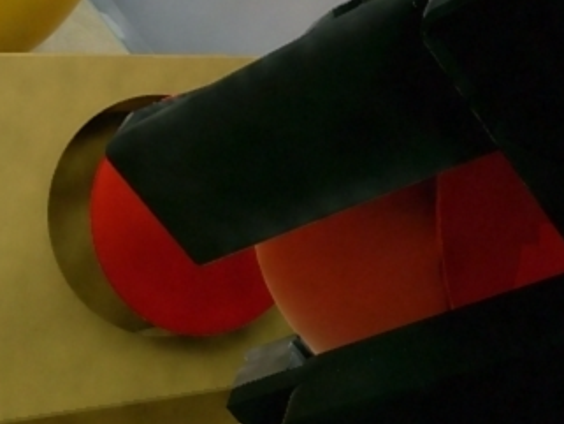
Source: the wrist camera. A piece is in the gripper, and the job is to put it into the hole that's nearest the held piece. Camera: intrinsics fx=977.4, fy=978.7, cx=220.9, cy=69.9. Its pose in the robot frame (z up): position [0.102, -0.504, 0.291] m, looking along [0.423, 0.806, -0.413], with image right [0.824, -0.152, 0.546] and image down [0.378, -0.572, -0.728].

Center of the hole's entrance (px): [164, 212]
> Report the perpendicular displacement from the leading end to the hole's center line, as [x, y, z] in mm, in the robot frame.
[-7.8, -1.0, -1.9]
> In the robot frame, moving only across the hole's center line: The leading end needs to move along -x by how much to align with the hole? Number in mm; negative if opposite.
7.8
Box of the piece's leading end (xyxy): [88, 92, 306, 334]
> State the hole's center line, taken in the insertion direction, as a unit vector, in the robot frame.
[0.10, 0.67, -0.74]
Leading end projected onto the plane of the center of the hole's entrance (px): [187, 214]
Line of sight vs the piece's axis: 25°
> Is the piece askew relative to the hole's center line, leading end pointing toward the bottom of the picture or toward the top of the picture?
Up
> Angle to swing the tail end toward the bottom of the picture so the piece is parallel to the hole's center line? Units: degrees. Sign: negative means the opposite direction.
-5
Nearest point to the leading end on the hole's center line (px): [179, 209]
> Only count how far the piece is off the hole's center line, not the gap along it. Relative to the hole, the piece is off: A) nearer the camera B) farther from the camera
B
